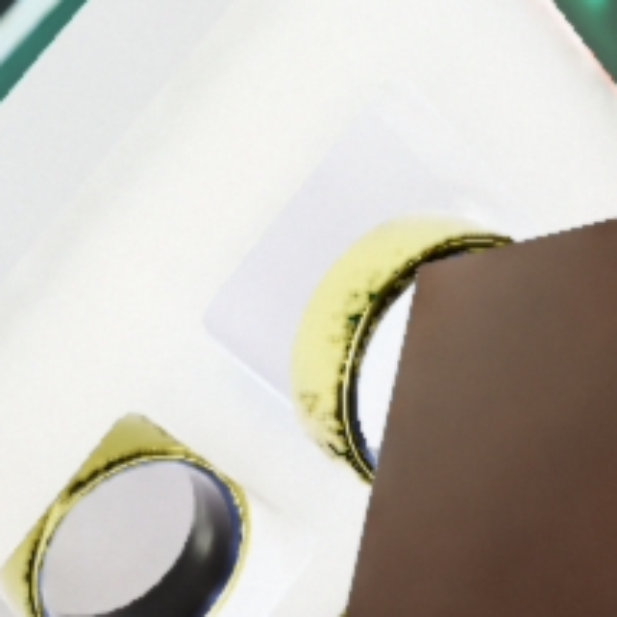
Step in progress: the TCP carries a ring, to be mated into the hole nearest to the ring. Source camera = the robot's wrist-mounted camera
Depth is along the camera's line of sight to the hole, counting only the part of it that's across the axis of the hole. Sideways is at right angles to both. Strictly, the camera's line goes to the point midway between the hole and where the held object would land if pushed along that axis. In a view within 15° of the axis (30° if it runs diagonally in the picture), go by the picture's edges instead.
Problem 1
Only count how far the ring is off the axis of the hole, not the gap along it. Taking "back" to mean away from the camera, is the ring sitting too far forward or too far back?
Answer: too far forward
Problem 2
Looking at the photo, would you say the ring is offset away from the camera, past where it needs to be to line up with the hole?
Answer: No
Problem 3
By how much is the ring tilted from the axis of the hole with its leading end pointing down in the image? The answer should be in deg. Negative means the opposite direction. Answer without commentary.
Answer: 2
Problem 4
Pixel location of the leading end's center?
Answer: [401, 341]
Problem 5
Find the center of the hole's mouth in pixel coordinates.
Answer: [384, 279]
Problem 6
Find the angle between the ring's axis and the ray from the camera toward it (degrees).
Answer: 45°
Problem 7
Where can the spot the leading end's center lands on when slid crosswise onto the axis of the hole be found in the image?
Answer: [442, 313]
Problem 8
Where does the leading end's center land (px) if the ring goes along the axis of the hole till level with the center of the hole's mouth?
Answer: [343, 305]
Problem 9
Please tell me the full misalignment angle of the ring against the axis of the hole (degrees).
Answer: 2°
